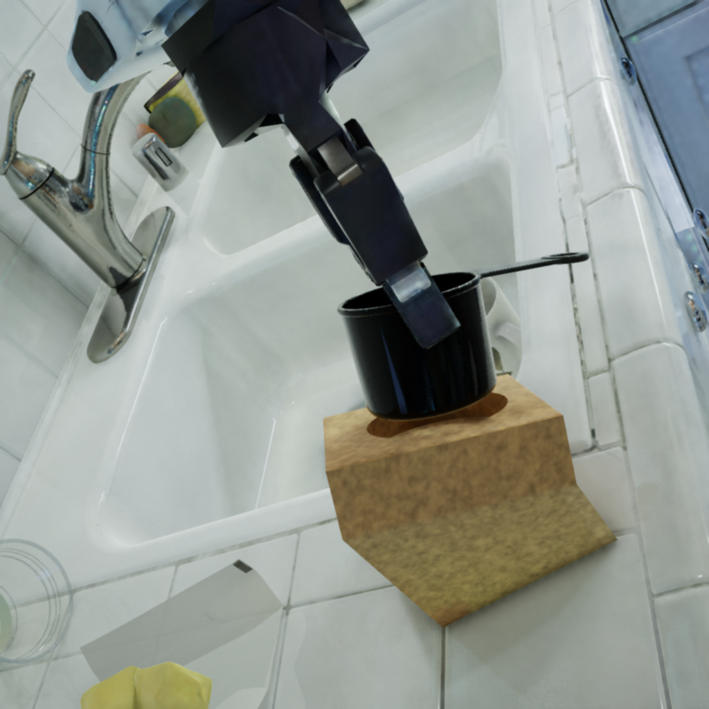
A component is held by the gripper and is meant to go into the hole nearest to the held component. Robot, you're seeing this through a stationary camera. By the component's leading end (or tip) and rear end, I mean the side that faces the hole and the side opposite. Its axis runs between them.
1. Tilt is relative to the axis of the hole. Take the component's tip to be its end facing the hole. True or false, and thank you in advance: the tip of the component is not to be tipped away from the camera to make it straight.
True
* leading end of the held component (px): [432, 399]
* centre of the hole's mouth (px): [436, 413]
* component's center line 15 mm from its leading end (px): [426, 373]
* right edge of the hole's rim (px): [507, 398]
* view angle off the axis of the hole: 76°
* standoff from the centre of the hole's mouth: 8 mm
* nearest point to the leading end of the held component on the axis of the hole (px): [433, 399]
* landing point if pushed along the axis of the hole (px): [436, 414]
